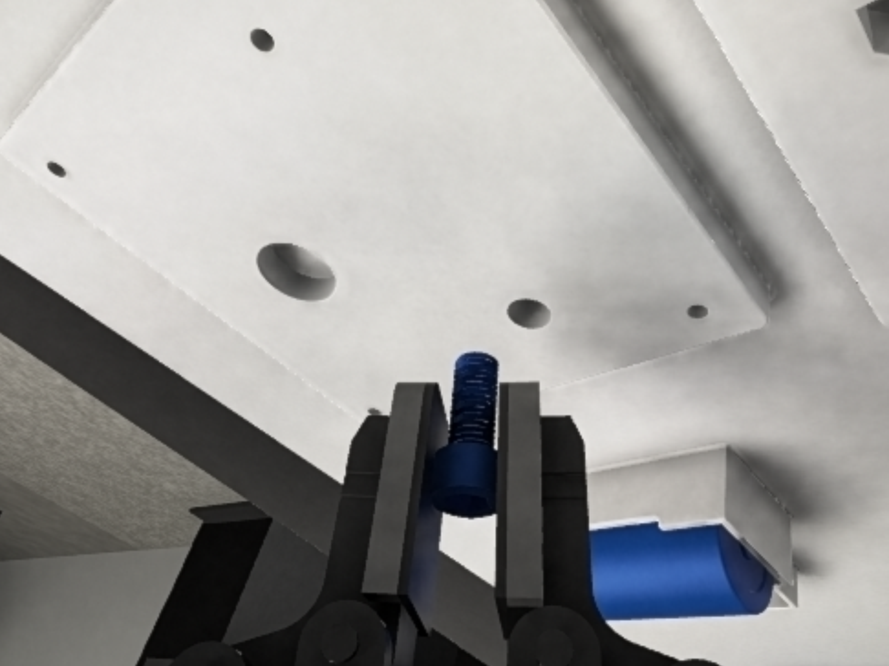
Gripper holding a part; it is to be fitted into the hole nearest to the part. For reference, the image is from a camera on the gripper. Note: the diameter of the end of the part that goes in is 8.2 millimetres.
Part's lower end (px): (476, 362)
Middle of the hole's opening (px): (529, 314)
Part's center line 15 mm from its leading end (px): (471, 432)
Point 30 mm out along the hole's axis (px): (499, 440)
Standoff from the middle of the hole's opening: 16 mm
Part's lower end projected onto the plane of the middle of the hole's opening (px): (494, 299)
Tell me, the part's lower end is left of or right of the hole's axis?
Left
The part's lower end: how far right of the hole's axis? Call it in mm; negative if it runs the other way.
-8
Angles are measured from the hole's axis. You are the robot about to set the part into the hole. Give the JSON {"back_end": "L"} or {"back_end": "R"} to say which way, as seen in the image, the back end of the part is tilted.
{"back_end": "R"}
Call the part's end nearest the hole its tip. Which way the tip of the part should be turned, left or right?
It should be turned to the right.
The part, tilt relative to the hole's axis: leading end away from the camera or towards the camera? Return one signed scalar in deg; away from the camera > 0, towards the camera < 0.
0
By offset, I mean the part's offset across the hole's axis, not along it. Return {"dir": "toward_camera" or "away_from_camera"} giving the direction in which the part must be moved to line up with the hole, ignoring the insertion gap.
{"dir": "away_from_camera"}
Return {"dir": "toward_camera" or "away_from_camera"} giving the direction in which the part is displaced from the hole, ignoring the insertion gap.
{"dir": "toward_camera"}
